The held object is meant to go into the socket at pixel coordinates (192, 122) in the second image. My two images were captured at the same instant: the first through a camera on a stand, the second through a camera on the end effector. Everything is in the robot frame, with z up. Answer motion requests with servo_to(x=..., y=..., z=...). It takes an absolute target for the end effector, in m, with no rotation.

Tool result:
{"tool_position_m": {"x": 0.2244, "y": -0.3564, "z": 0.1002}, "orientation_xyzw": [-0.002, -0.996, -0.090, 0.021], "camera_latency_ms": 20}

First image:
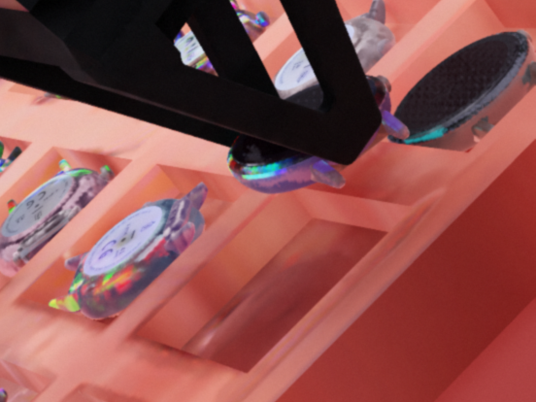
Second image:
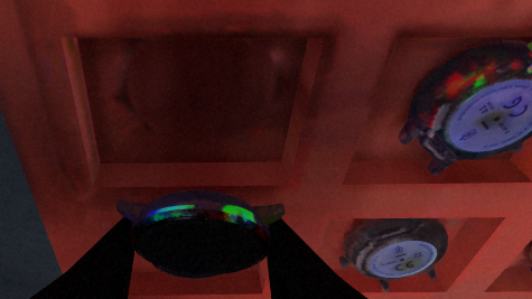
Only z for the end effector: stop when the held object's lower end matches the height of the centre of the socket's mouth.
servo_to(x=0.2244, y=-0.3564, z=0.0894)
